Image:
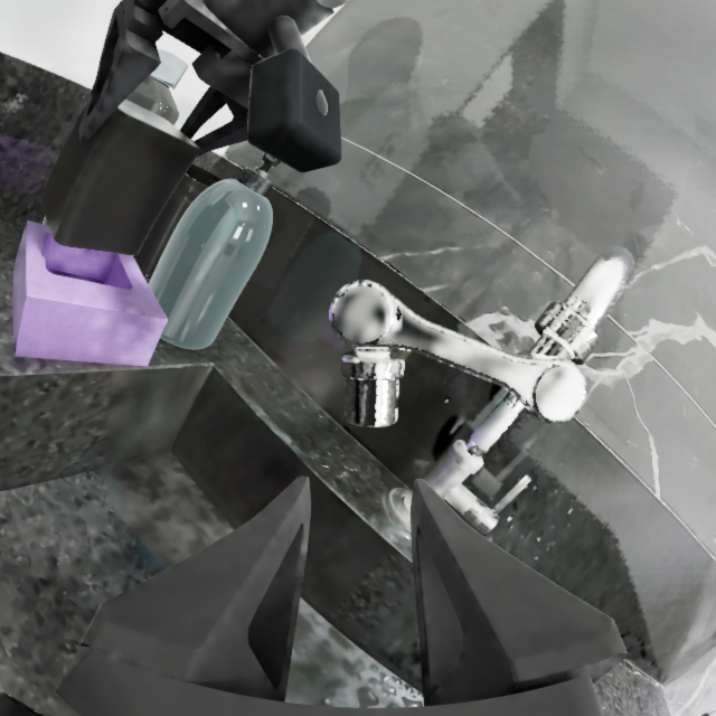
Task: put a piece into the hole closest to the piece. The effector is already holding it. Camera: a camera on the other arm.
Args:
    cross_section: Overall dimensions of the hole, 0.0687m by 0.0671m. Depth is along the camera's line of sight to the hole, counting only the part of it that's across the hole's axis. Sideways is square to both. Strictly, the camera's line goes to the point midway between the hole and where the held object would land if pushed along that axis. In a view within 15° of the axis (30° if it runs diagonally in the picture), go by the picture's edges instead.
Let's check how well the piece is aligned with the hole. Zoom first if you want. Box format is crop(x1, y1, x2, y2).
crop(0, 50, 310, 360)
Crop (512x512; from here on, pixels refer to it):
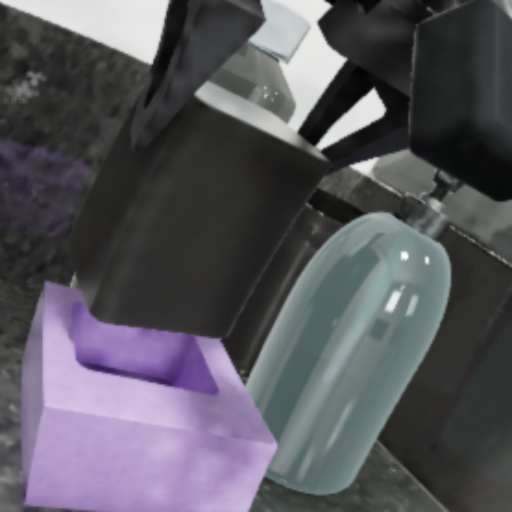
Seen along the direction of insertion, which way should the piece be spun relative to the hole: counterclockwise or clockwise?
It should be spun clockwise.
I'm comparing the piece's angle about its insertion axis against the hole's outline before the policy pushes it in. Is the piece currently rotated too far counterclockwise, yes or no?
Yes.
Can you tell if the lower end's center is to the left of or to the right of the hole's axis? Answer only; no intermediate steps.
Left
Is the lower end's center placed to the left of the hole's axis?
Yes
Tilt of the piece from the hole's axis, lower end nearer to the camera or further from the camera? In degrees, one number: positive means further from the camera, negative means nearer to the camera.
5
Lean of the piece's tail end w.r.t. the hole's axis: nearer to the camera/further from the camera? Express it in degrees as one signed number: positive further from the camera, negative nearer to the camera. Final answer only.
-5
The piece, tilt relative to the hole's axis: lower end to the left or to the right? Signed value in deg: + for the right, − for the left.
-2
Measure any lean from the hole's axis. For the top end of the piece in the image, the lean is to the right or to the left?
right
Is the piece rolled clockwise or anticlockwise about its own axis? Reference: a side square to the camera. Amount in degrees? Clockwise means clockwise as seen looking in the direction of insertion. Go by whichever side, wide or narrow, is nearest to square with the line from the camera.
Anticlockwise, 29 degrees
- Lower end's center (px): [144, 290]
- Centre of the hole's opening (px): [141, 345]
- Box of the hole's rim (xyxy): [71, 299, 223, 397]
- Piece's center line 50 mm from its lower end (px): [197, 184]
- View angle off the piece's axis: 67 degrees
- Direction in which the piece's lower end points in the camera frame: [-0.64, 0.71, 0.29]
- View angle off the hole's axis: 68 degrees
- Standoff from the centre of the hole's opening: 25.2 mm
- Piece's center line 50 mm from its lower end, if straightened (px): [195, 181]
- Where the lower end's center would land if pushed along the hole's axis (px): [123, 342]
